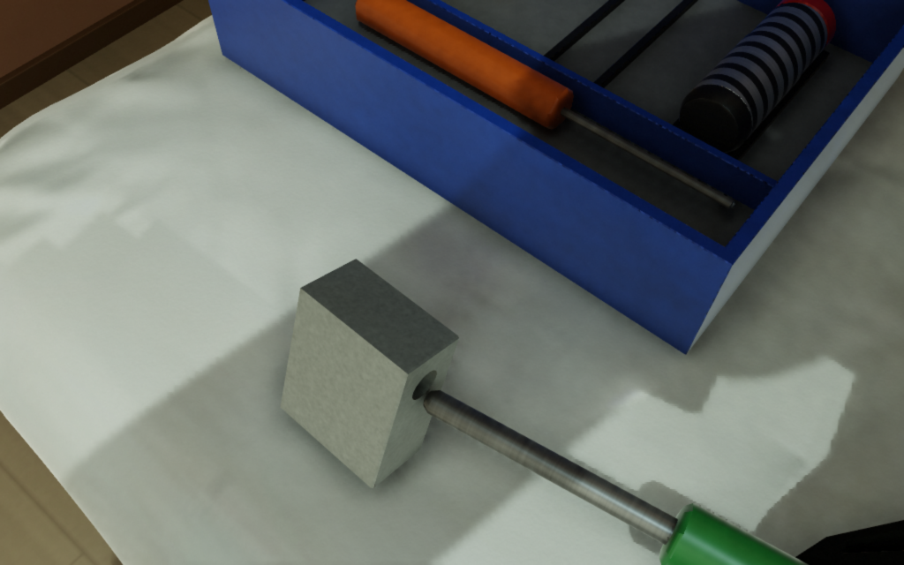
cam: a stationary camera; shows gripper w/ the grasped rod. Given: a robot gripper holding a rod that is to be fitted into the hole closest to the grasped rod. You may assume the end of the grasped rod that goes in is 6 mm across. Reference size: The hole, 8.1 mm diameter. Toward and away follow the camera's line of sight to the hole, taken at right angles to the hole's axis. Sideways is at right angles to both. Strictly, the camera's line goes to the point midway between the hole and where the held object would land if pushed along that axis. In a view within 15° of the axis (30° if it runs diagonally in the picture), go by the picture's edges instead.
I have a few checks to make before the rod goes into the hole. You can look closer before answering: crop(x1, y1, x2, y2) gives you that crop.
crop(360, 300, 540, 480)
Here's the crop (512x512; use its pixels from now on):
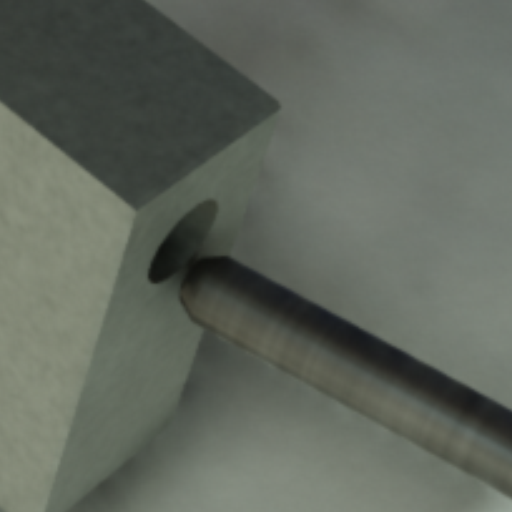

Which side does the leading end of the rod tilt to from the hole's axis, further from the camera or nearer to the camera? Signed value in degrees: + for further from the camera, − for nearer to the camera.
-4.9

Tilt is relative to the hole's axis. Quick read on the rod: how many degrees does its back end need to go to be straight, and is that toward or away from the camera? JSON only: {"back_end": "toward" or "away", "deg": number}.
{"back_end": "toward", "deg": 4.9}

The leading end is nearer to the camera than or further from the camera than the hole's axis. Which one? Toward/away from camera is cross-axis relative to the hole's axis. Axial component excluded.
further

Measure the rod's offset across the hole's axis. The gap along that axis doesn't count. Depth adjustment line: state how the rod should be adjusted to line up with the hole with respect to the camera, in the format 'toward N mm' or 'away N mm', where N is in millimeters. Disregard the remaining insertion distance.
toward 5.2 mm

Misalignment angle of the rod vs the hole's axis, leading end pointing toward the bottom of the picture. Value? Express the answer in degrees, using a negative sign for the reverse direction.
9.8

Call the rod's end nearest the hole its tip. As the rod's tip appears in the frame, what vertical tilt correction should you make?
Tip tilted up
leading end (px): (189,277)
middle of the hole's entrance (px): (183,241)
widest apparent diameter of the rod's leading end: 68 px
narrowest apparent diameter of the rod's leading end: 15 px
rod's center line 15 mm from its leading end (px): (352,366)
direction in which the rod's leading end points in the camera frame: [-0.86, -0.43, 0.26]

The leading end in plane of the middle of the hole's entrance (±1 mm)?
yes
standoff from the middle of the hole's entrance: 0.5 mm
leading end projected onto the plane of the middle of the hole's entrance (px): (184,273)
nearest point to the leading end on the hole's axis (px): (188,245)
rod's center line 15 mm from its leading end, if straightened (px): (331,392)
